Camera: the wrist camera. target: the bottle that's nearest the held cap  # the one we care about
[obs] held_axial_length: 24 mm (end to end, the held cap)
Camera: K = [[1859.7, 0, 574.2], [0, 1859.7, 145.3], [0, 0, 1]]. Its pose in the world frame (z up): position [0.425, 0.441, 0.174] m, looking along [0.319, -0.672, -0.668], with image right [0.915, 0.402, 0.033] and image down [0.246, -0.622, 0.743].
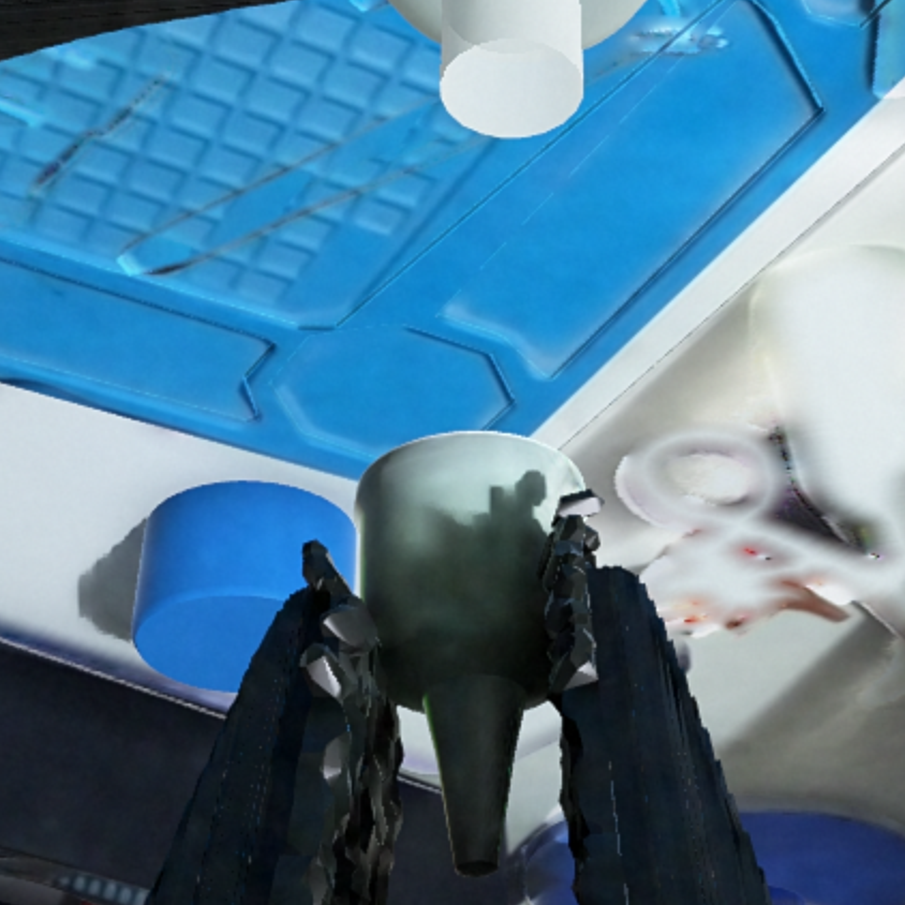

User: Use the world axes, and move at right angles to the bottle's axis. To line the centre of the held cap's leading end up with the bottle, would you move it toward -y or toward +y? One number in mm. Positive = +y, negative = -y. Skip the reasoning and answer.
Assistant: 3
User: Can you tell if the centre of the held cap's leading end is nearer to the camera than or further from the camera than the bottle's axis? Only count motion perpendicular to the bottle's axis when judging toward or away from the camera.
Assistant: Further
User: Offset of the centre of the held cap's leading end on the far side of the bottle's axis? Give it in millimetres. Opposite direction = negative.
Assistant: 2
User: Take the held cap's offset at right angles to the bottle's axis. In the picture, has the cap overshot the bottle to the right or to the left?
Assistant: It has overshot to the left.
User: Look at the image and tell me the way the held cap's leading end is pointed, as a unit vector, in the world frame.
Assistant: [-0.02, -0.01, -1.00]
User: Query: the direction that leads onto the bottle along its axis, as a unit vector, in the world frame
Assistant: [0.00, 0.00, -1.00]
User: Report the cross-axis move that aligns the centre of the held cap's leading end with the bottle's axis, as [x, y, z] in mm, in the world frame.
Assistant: [2.0, 2.9, 0.0]
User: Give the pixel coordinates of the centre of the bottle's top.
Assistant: [511, 90]
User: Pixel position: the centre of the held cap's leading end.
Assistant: [470, 495]
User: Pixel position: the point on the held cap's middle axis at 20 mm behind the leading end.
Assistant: [477, 800]
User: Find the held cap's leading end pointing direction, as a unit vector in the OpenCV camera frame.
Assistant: [-0.06, -0.74, 0.67]
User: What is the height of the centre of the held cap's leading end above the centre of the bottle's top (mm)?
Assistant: 34 mm
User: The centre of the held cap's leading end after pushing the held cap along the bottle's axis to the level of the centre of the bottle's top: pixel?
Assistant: [472, 107]
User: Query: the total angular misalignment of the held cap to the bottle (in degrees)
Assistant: 1.4°
